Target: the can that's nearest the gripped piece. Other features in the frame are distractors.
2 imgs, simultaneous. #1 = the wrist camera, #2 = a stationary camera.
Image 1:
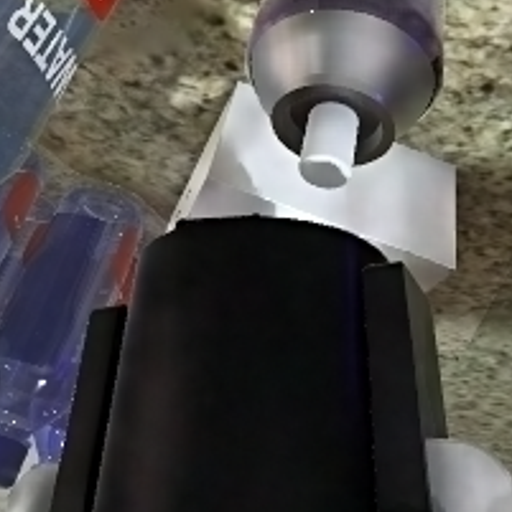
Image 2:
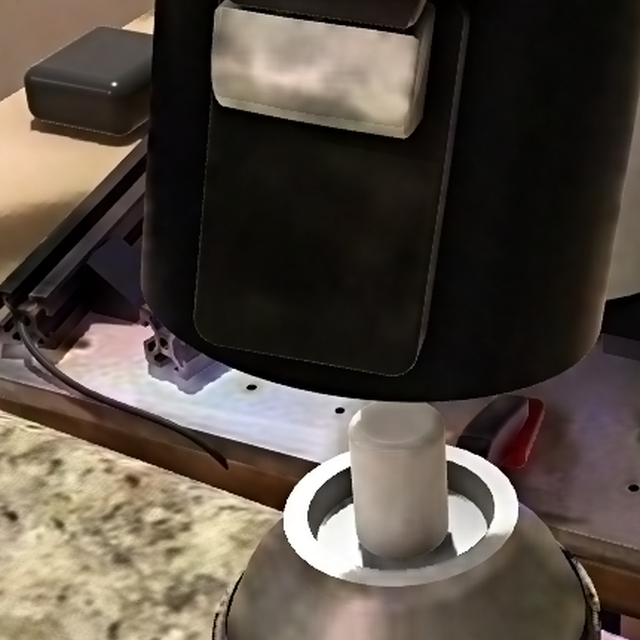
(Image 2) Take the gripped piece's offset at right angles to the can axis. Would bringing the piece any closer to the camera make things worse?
Yes

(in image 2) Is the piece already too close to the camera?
Yes

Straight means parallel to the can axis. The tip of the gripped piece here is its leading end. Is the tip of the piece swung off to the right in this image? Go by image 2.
No.

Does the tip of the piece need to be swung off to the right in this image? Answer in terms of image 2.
Yes.

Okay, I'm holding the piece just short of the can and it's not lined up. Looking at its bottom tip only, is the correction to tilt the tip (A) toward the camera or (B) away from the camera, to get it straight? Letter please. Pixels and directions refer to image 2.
B

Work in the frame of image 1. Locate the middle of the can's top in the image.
(323, 175)

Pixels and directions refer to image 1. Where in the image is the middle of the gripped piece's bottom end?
(264, 276)

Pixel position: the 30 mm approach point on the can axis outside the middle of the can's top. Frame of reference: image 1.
(302, 302)

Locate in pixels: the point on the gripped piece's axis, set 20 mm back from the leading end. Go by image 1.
(259, 381)

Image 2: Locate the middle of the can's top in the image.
(396, 420)

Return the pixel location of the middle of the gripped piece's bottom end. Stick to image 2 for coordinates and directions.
(374, 292)

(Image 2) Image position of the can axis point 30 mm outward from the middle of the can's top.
(383, 206)

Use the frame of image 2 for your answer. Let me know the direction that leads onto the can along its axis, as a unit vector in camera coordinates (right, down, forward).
[0.01, 0.86, 0.51]

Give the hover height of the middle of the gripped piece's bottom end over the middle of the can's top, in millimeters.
24.1

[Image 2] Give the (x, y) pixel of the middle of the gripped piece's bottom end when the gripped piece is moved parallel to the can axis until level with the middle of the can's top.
(385, 465)

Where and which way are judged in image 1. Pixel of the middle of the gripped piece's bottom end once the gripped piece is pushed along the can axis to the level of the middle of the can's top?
(285, 179)
